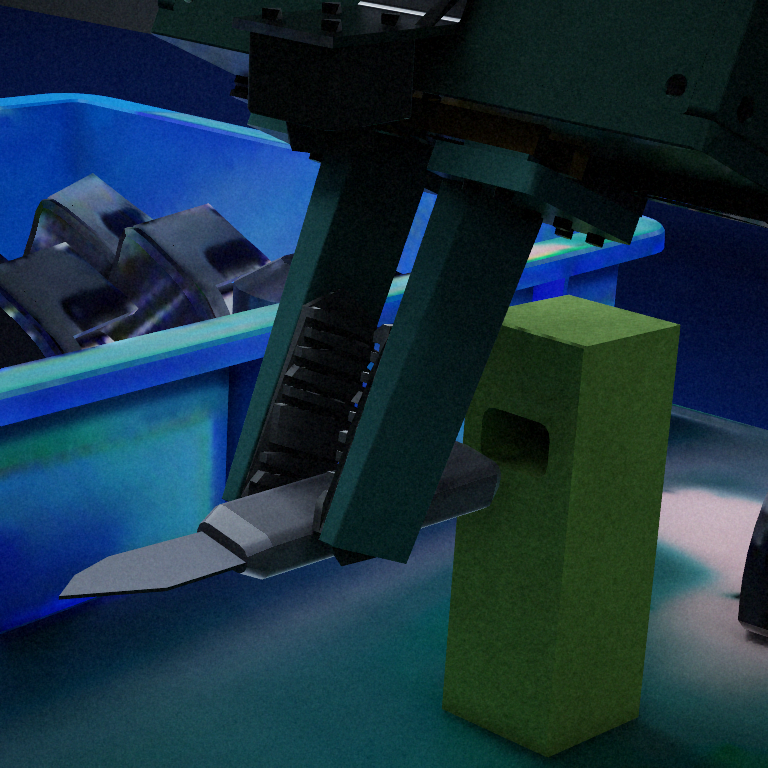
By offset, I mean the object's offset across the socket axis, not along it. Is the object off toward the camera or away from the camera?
toward the camera

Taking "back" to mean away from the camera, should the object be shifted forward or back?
back

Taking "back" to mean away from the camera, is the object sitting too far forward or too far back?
too far forward

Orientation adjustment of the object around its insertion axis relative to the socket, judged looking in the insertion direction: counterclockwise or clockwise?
counterclockwise

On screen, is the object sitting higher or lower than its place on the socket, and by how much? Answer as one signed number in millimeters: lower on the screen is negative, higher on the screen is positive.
-3.4 mm

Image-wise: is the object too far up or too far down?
Too far down

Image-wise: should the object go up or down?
Up

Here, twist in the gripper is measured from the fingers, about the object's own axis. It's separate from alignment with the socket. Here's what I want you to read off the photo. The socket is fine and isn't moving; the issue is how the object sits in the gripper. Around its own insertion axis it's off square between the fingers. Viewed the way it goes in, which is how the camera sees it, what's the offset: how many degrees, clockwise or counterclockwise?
10 degrees clockwise

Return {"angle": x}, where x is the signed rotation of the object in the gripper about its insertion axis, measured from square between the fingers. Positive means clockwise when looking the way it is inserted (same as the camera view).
{"angle": 10}

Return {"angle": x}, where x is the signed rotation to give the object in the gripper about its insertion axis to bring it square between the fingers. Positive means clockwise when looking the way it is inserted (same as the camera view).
{"angle": -10}
